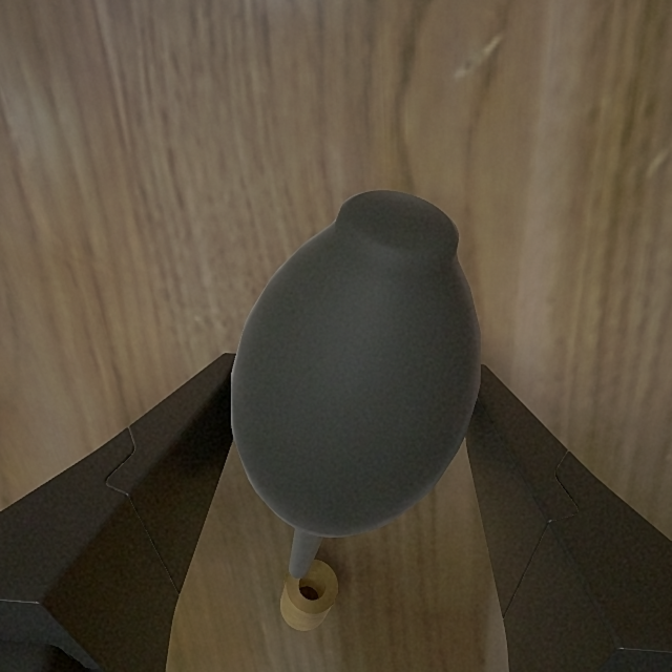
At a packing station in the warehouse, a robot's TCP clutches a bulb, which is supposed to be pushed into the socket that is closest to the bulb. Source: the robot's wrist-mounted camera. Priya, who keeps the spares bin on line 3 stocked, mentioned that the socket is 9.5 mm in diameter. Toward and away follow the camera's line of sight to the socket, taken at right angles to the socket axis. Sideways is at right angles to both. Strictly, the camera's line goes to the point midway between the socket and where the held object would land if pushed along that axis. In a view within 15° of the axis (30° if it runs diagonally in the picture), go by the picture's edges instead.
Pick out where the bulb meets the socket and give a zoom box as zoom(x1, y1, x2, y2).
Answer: zoom(230, 500, 350, 620)
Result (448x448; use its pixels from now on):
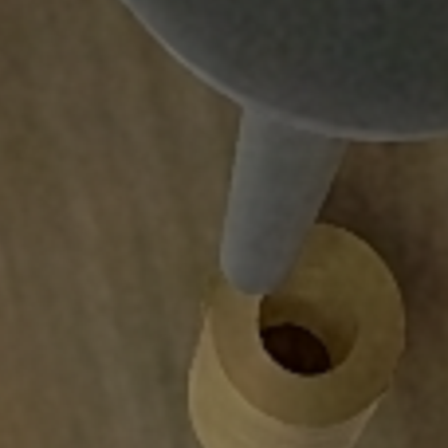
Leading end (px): (255, 263)
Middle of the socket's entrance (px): (308, 321)
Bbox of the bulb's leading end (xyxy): [218, 227, 292, 301]
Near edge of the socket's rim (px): (289, 372)
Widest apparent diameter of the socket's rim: 109 px
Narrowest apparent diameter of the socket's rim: 102 px
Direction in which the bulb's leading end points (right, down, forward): [-0.17, 0.73, 0.66]
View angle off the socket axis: 17°
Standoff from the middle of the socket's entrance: 11.7 mm
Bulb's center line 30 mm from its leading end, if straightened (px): (296, 145)
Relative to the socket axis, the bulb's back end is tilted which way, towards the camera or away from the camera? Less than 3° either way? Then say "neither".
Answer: Away
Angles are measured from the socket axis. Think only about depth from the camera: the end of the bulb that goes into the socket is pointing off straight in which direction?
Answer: Toward the camera
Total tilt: 9°
